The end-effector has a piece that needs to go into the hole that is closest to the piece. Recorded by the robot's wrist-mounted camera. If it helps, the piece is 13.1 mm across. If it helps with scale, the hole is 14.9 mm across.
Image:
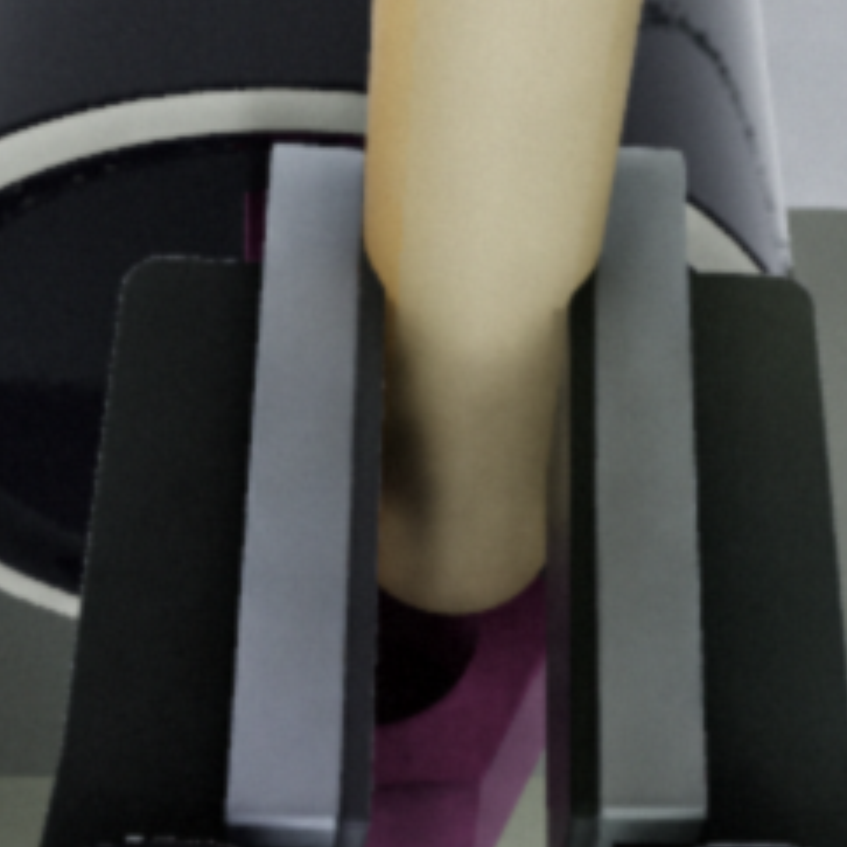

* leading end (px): (452, 519)
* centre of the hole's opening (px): (361, 618)
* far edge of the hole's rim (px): (367, 515)
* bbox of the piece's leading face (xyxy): [350, 430, 553, 614]
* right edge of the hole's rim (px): (480, 622)
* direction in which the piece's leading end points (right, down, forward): [-0.06, 0.52, 0.86]
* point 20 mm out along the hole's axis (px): (362, 443)
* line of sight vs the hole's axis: 28 degrees
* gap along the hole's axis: 1.0 mm
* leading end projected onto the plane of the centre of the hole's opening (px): (451, 528)

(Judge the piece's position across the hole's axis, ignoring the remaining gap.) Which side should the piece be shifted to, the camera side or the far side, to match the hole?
The camera side, 6.8 mm.

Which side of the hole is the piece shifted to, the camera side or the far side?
The far side, 6.8 mm.

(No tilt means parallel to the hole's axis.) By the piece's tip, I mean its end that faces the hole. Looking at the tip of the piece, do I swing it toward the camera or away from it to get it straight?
Toward

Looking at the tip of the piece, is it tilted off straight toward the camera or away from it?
Away

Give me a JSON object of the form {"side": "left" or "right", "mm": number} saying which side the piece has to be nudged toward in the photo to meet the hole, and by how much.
{"side": "left", "mm": 5.5}
